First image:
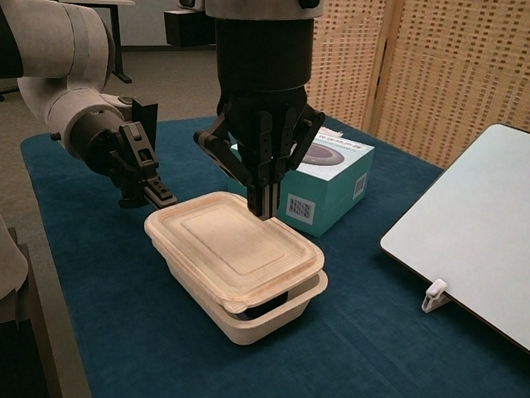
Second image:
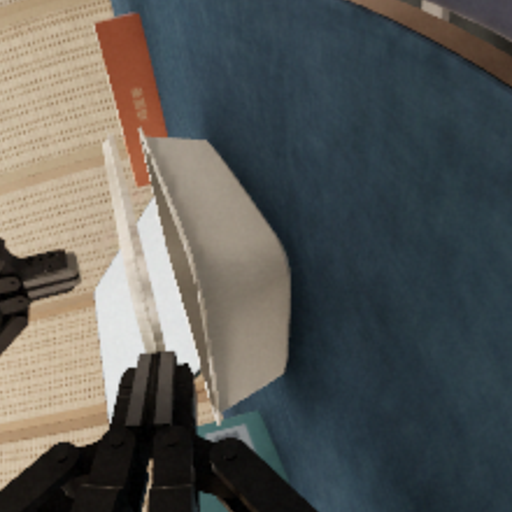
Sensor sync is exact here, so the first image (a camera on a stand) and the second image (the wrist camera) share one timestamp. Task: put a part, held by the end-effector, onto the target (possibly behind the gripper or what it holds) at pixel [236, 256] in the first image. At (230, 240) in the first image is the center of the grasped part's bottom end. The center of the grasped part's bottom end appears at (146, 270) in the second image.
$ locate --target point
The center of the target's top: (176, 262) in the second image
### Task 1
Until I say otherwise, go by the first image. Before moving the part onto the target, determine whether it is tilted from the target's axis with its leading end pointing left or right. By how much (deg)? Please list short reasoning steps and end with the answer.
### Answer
Leading end at (230, 240)
10 mm back along its center line: (230, 232)
If it were straight, that would be at (230, 232)
The difference has a component of 0.2 px left
At about 0.97 px/mm, that's 0.2 / 0.97 = 0.2 mm
Its back end leans asin(0.2 / 10) = 1° that way, so its leading end points right
So: 1° right
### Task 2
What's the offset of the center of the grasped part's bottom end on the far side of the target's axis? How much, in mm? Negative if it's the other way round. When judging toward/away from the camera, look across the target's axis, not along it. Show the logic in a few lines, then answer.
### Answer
The first image: leading end at (230, 240), target at (236, 256)
The second image: leading end at (146, 270), target at (176, 262)
Let g be the gap along the axis, d the offset away from the first image's camera, and s the offset to the right in the first image
s ≈ -6.8 mm
In the first image it looks 16.4 mm out along the axis: 0.81 g + 0.59 d + 0.01 s = 16.4
In the second image it looks 0.4 mm across the axis (down is positive): 0.97 d + 0.26 s = 0.4
Solving: g = 18.7 mm, d = 2.2 mm
So: +2.2
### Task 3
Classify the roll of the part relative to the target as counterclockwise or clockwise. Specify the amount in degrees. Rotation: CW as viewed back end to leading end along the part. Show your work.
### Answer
Across its leading end, its midline runs from (175, 263) to (277, 221)
Matched to the target, that would run from (174, 262) to (277, 221)
So it's rolled about 1° counterclockwise
So: 1° counterclockwise
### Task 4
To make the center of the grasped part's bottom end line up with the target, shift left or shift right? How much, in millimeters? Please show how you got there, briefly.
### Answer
Leading end at (230, 240), target at (236, 256)
Gap along the axis ≈ 18.8 mm
Pushed straight on, it lands at (229, 255)
Its miss has a component of 6.4 px left
Scale that way ≈ 0.94 px/mm
Offset = 6.4 / 0.94 = 6.8 mm
So: 6.8 mm right
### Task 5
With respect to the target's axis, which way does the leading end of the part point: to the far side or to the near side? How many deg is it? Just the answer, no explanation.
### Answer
0°
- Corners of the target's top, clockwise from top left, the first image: (141, 233), (235, 205), (341, 281), (237, 338)
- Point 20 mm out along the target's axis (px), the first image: (237, 241)
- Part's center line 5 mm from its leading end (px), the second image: (138, 272)
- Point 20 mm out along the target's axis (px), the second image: (144, 269)
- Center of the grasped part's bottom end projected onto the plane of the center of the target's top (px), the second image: (177, 262)
